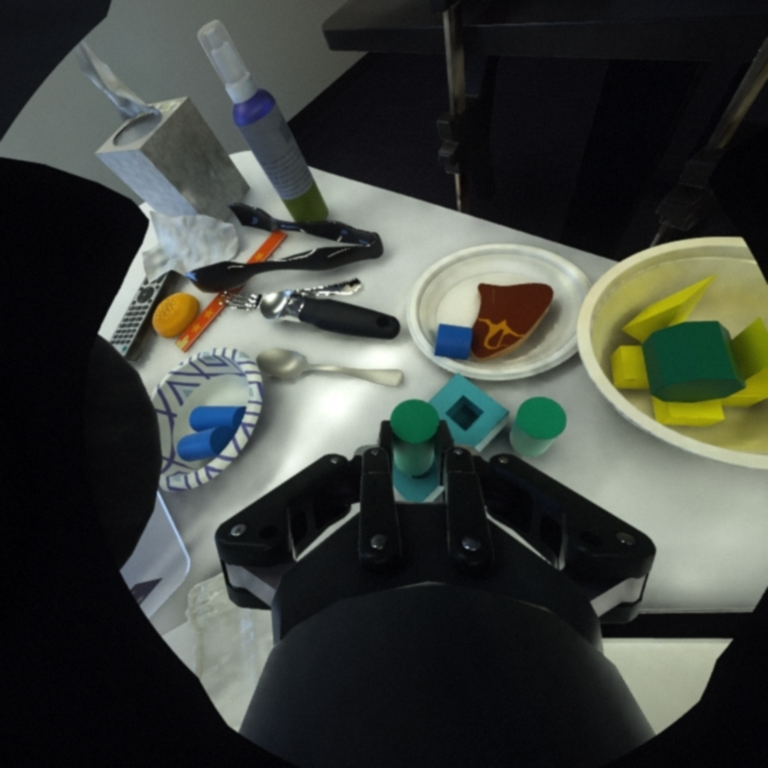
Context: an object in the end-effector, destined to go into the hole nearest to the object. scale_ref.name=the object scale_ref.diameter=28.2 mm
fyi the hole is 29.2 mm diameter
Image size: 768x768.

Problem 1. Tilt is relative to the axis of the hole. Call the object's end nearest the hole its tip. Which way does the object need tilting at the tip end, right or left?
Right
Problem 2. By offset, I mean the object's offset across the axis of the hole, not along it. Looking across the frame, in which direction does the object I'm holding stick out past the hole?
To the left.
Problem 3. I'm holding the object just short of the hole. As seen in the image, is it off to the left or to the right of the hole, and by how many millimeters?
To the left, 2.9 mm
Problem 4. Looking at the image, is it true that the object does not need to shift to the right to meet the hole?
No
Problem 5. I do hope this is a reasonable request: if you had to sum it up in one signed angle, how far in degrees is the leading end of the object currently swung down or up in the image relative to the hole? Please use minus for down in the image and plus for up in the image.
-9.7°
